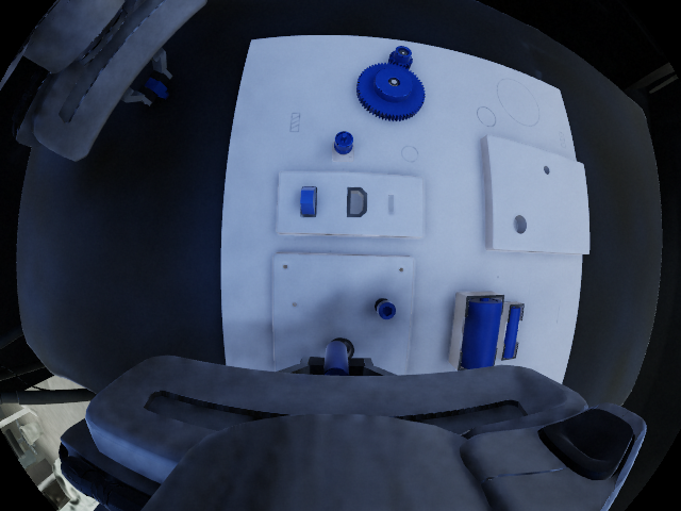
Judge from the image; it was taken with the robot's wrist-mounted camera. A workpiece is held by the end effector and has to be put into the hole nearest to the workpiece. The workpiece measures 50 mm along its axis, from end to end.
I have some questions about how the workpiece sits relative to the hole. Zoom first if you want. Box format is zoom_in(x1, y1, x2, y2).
zoom_in(270, 280, 380, 390)
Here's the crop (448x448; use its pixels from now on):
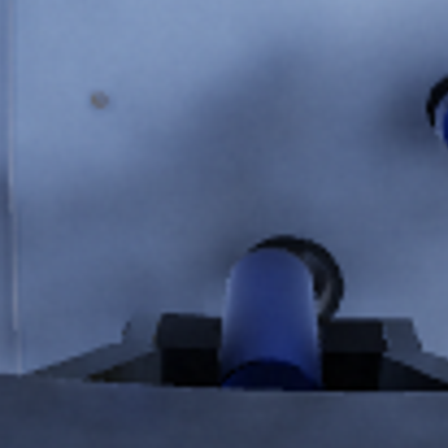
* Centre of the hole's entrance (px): (288, 288)
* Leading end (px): (269, 286)
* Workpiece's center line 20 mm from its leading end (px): (269, 327)
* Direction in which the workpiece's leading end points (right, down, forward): [-0.01, -0.01, 1.00]
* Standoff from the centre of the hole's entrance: 8.2 mm
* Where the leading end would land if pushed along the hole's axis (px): (269, 270)
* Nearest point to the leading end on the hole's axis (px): (289, 304)
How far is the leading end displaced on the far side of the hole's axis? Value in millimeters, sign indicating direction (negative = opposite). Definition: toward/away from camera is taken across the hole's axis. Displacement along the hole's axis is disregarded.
-3.9
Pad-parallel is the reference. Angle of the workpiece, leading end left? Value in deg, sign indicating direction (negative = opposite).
0.1
